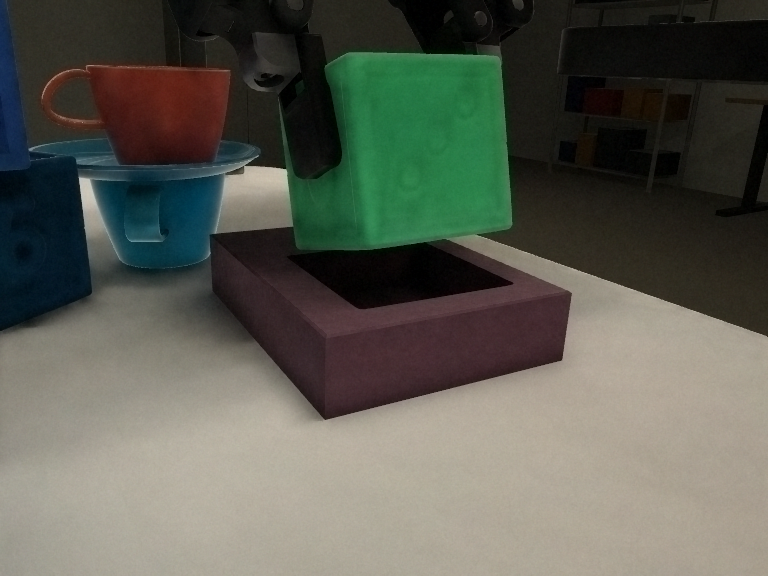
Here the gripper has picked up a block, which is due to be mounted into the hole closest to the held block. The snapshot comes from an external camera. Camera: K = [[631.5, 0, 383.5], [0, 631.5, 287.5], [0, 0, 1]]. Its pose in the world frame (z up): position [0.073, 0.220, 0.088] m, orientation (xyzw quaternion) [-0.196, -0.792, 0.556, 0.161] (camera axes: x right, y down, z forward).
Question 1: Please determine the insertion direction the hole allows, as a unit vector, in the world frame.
[0.00, 0.00, -1.00]
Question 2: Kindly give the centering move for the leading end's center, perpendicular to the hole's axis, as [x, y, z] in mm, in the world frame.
[0.7, -0.4, 0.0]
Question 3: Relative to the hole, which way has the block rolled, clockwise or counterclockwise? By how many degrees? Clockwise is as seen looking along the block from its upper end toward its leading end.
counterclockwise, 1°
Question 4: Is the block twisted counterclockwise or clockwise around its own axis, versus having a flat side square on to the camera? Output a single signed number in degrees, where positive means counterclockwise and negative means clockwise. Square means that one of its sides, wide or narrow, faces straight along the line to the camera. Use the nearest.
31
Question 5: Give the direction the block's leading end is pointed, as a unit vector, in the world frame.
[-0.03, 0.25, -0.97]
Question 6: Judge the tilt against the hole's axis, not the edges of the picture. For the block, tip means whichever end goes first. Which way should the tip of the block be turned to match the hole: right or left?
Left
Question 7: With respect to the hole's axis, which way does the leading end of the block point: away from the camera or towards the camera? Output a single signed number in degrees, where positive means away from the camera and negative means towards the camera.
-12
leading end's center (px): (399, 240)
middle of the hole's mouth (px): (395, 269)
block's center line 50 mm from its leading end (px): (382, 86)
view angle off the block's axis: 87°
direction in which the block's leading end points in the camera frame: [0.11, 0.99, 0.13]
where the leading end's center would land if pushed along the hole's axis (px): (398, 269)
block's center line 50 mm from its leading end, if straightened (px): (406, 82)
